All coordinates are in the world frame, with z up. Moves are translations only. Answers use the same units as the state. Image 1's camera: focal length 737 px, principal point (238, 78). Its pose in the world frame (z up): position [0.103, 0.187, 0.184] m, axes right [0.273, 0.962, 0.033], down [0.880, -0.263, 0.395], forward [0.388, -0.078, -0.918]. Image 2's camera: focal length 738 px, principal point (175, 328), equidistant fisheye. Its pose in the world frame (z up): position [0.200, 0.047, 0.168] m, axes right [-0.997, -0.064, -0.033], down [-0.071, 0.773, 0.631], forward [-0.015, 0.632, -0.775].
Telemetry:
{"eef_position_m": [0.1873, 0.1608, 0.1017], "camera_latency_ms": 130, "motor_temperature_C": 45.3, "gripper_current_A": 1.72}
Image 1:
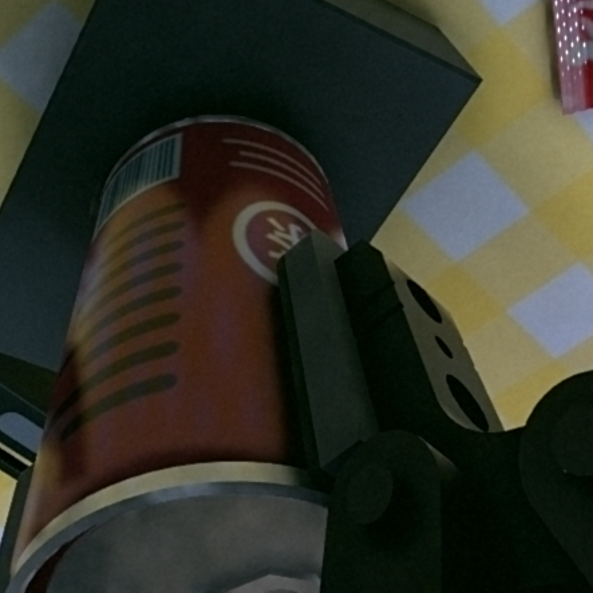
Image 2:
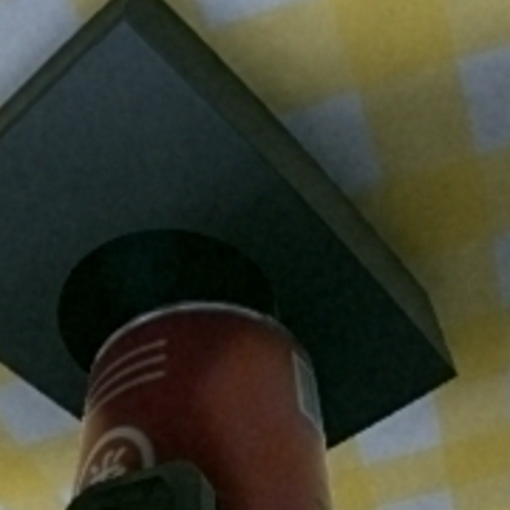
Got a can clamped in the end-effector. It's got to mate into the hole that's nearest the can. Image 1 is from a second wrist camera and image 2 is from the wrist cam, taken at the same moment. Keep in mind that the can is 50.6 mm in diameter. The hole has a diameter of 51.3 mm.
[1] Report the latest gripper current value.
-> 1.72 A
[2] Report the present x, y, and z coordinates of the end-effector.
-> [0.1873, 0.1608, 0.1017]
